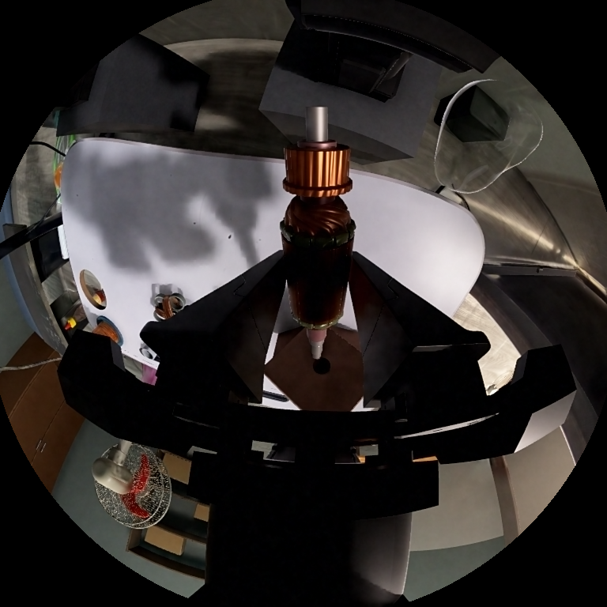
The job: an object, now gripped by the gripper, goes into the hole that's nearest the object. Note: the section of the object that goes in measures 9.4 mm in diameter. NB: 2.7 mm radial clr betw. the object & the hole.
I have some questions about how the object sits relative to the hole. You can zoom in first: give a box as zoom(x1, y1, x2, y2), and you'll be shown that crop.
zoom(260, 300, 360, 400)
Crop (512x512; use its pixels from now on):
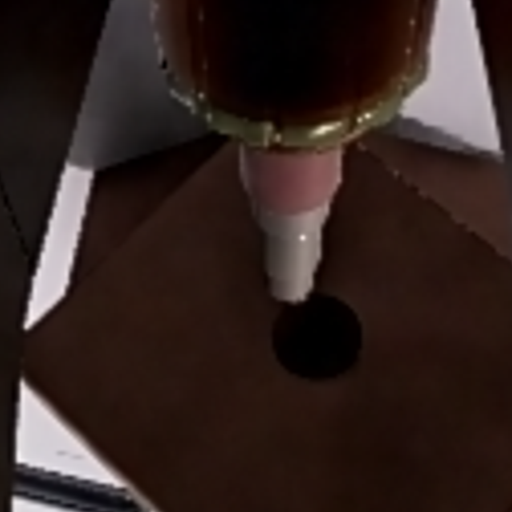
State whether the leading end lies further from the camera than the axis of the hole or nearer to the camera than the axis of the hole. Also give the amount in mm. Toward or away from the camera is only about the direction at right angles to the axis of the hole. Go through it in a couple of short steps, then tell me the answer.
Leading end at (288, 281), hole at (316, 336)
Gap along the axis ≈ 3.2 mm
Pushed straight in, it lands at (288, 288)
Its miss has a component of 47.8 px further from the camera
Scale that way ≈ 5.69 px/mm
Offset = 47.8 / 5.69 = 8.4 mm
=> Further, 8.4 mm
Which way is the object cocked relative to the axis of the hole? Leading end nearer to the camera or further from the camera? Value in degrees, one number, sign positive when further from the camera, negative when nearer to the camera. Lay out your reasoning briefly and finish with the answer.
Leading end at (288, 281)
50 mm back along its center line: (292, 102)
If it were straight, that would be at (282, 136)
The difference has a component of 35.2 px further from the camera
At about 6.97 px/mm, that's 35.2 / 6.97 = 5.1 mm
Its tail end leans asin(5.1 / 50) = 6° that way, so its leading end points nearer to the camera
=> -6
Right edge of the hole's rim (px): (362, 335)
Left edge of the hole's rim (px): (271, 336)
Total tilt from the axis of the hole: 6°
